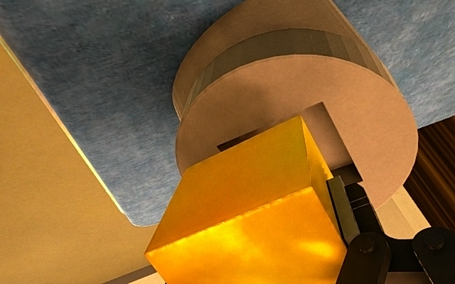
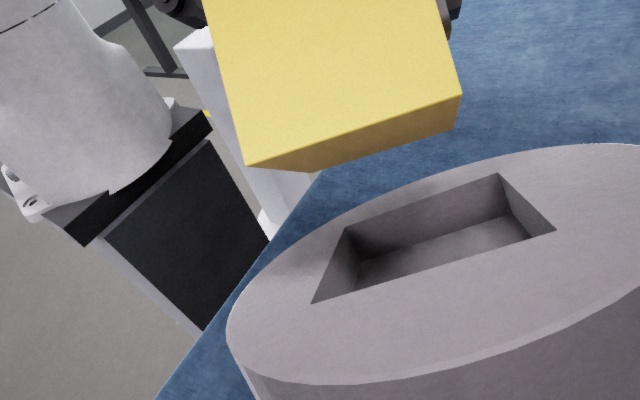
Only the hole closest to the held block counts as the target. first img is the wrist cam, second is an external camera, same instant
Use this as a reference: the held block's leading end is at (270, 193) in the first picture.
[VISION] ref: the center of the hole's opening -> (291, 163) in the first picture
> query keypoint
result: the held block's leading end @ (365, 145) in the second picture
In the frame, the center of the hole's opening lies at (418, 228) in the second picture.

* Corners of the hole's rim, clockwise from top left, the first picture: (216, 146), (322, 101), (363, 181), (267, 211)
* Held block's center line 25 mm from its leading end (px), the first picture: (269, 220)
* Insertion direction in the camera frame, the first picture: [0.08, -0.63, 0.77]
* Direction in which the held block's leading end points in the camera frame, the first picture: [0.13, -0.41, 0.90]
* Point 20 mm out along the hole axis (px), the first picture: (293, 186)
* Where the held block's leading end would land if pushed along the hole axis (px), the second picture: (397, 222)
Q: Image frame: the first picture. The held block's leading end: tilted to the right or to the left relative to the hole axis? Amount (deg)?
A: 1° right
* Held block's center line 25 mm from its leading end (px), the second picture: (347, 83)
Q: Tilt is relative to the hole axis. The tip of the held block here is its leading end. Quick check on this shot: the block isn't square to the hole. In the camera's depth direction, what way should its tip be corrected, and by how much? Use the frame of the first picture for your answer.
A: Toward the camera, 15°
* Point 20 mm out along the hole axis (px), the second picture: (397, 177)
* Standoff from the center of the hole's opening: 33.6 mm
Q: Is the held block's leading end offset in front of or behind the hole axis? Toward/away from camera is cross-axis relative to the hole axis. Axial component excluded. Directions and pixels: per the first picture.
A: In front
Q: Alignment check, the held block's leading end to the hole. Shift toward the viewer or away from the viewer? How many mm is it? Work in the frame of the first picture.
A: 9.5 mm away
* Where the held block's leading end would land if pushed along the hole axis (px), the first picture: (269, 153)
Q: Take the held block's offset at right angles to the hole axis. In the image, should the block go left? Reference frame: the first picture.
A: No
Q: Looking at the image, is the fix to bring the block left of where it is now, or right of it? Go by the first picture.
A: The fix is to bring it right.
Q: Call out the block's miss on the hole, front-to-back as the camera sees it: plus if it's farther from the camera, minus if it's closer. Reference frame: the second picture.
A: +14.9 mm
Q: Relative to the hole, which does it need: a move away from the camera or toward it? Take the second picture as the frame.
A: toward
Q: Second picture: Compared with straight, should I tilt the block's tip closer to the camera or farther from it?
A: Farther from the camera.
